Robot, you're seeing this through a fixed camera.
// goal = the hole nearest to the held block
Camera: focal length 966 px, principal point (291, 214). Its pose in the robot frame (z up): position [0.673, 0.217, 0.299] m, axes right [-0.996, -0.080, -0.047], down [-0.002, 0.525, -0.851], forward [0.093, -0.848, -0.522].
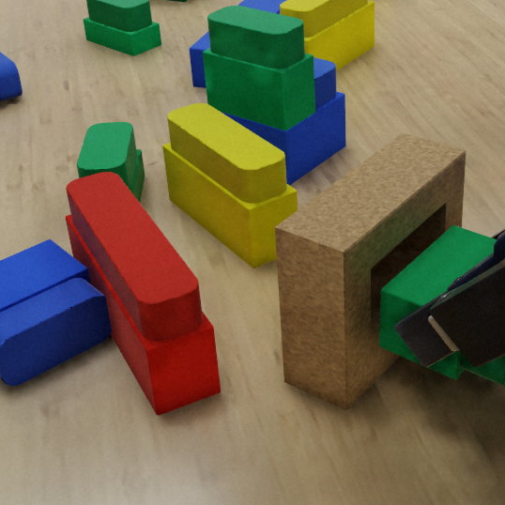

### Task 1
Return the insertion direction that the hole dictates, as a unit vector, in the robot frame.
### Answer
[0.85, -0.53, 0.00]

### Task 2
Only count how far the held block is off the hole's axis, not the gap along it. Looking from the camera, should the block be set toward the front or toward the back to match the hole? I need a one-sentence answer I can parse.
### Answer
It should be set toward the front.

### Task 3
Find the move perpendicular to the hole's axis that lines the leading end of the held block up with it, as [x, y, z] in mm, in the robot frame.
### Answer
[-1.0, -1.5, 7.7]

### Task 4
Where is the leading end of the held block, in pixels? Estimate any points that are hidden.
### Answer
(417, 283)

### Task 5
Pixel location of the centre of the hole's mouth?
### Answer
(409, 264)

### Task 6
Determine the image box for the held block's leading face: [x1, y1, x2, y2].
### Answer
[378, 224, 453, 347]

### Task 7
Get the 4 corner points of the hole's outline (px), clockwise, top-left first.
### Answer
(370, 268), (446, 201), (443, 260), (370, 330)

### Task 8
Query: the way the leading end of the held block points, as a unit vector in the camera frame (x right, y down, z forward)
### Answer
[-0.80, -0.30, 0.52]

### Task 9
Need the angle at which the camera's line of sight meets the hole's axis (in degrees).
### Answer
66°

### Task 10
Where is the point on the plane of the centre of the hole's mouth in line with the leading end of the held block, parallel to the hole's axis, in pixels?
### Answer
(407, 280)
